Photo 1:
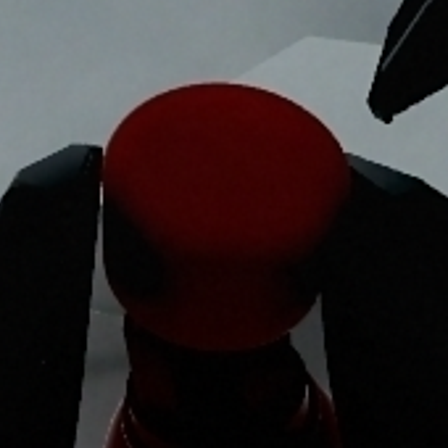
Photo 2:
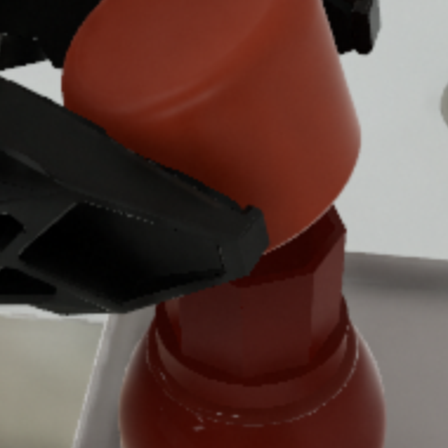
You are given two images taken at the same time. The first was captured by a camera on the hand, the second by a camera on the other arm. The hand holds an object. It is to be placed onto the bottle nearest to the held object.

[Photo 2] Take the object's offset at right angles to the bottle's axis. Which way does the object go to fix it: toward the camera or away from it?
Away from the camera, 1.5 mm.
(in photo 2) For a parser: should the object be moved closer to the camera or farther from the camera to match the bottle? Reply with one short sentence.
It should be moved farther from the camera.
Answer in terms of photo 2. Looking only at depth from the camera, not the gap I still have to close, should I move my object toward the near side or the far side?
Toward the far side.
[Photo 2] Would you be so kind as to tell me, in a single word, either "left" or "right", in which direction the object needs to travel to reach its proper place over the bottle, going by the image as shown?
right
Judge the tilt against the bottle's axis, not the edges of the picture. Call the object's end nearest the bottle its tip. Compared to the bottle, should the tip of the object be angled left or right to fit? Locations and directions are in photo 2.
Left.
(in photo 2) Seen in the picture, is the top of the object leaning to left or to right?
left
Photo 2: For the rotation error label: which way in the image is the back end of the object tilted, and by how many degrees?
Left, 21°
